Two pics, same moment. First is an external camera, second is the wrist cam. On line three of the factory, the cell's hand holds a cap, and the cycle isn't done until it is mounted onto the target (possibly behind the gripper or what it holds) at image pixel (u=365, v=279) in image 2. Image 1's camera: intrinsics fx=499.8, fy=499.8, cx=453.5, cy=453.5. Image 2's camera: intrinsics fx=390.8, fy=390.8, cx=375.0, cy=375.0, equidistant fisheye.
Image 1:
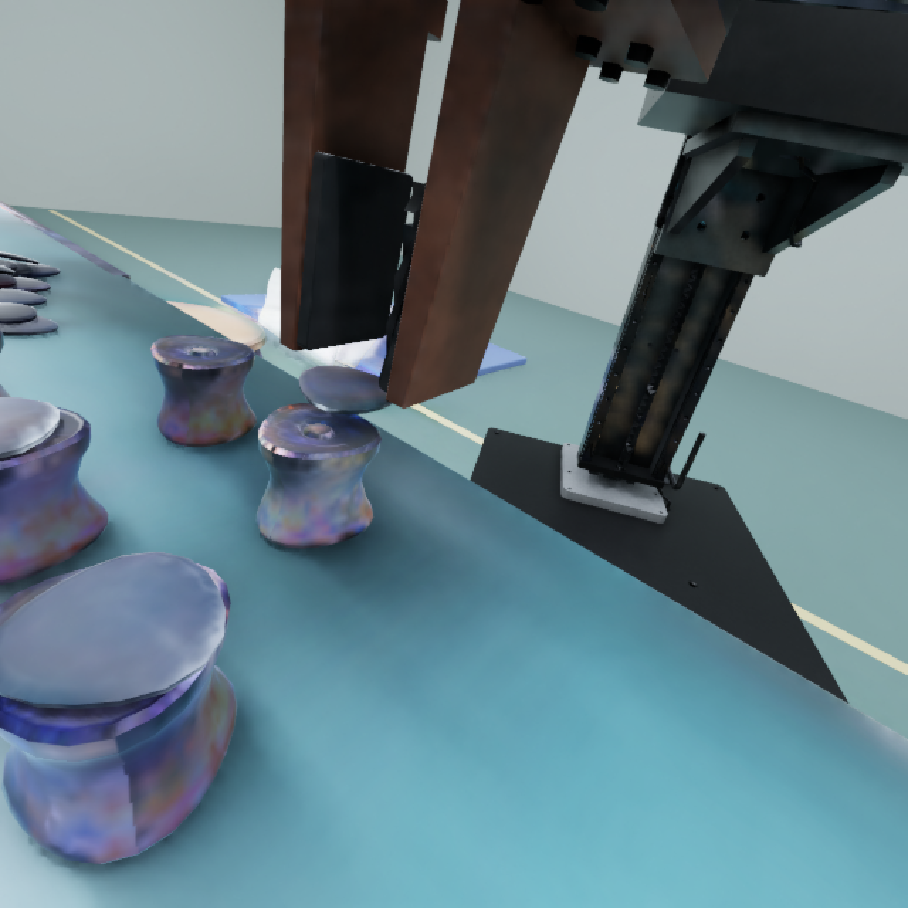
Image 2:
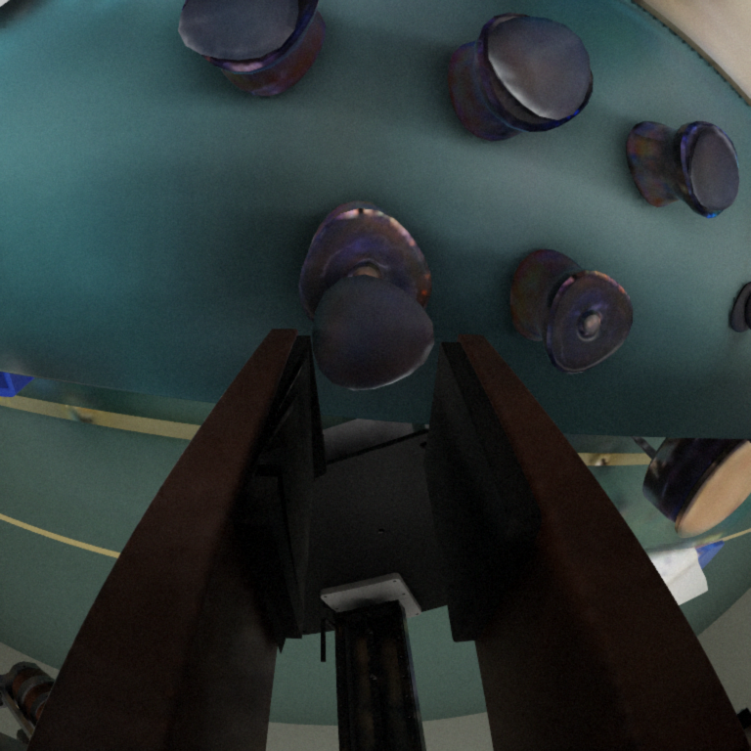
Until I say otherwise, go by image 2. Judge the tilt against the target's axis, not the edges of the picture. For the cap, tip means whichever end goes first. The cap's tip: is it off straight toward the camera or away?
Away, by 1.6°.
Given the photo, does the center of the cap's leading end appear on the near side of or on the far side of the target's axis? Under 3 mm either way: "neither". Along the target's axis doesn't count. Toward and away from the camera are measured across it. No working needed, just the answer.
Far side
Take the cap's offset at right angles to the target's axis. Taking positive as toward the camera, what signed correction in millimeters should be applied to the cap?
+7.8 mm
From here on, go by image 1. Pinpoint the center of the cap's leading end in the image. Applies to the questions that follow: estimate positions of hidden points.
(347, 391)
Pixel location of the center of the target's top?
(319, 427)
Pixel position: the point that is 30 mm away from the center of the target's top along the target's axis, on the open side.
(329, 267)
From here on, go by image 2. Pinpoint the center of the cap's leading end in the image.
(369, 334)
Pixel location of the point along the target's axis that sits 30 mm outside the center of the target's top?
(381, 355)
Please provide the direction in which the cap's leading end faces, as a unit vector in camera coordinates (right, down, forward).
[-0.03, -0.46, 0.89]
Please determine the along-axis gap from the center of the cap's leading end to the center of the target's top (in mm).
5.6 mm
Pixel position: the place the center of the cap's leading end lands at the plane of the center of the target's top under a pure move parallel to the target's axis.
(367, 322)
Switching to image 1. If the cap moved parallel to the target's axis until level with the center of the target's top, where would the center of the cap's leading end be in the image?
(344, 416)
